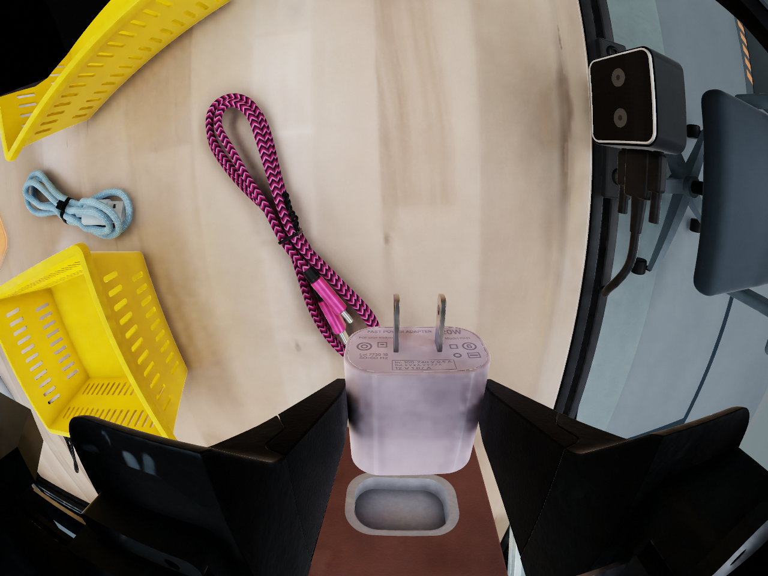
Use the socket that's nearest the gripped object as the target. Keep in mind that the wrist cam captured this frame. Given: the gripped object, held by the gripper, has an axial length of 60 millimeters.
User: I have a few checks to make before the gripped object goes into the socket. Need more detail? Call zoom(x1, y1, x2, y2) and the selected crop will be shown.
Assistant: zoom(220, 206, 590, 576)
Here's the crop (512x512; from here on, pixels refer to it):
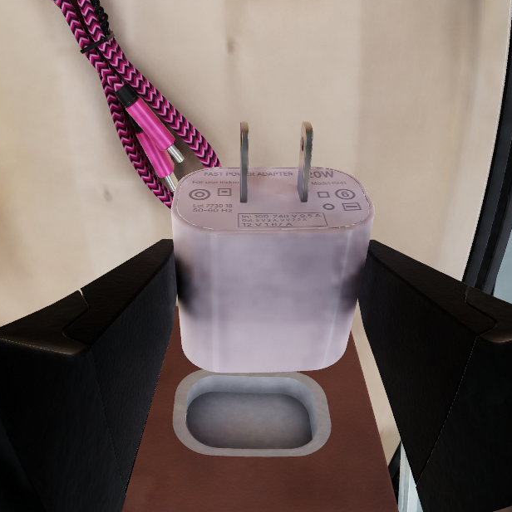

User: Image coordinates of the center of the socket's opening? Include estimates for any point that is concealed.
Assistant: (252, 410)

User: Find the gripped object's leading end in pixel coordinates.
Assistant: (264, 332)

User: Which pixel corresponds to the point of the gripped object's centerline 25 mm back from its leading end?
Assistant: (269, 261)

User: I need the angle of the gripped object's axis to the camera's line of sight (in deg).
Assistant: 43

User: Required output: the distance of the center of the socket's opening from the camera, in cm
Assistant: 17.9 cm

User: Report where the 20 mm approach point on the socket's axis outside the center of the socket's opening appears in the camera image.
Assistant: (259, 380)

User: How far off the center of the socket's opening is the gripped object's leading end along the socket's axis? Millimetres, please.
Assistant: 57 mm

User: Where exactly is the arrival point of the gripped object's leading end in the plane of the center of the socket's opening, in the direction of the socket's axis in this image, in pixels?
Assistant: (241, 436)

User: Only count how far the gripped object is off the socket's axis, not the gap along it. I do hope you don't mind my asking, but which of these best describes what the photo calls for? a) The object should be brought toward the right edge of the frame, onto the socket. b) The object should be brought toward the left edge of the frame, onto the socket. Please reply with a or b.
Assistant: a

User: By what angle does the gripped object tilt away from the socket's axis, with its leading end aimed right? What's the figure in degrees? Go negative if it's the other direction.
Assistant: 5

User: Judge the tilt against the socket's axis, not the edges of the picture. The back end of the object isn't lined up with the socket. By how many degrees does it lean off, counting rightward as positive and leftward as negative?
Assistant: -5°

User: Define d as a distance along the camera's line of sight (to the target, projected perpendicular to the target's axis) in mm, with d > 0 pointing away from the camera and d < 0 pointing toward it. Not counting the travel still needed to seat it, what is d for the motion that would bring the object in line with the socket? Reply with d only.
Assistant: 12
